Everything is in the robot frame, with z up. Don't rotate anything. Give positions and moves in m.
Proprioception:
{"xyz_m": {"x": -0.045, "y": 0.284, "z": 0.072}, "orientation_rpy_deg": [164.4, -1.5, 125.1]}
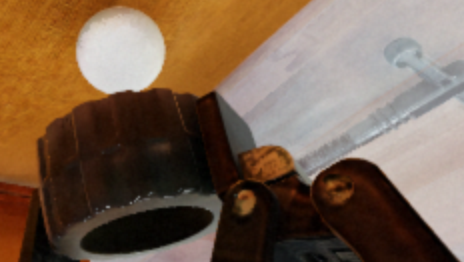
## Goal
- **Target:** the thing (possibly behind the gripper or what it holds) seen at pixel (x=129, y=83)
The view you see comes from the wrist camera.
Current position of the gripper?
{"x": -0.045, "y": 0.284, "z": 0.072}
